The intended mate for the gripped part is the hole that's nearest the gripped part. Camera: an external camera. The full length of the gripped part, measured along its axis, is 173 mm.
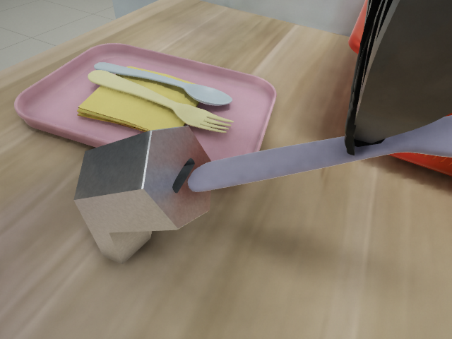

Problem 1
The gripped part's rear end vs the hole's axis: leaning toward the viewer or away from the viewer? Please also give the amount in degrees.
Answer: Toward, 0.1 degrees
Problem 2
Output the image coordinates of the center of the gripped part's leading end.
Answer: [190, 177]
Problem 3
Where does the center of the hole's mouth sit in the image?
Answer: [183, 174]
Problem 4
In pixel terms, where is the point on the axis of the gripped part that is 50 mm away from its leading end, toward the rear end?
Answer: [289, 160]
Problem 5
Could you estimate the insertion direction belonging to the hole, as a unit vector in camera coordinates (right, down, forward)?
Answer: [-0.83, 0.15, 0.54]
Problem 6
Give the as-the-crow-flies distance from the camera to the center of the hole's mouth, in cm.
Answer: 13.8 cm
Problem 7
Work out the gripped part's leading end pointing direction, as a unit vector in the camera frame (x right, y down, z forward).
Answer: [-0.83, 0.15, 0.54]
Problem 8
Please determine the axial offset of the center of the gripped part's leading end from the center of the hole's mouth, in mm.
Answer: 2.9 mm
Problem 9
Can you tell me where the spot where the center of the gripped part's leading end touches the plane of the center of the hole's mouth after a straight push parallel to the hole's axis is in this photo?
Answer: [186, 178]
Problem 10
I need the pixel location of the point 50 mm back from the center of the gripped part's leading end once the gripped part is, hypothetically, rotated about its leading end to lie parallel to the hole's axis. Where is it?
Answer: [289, 160]
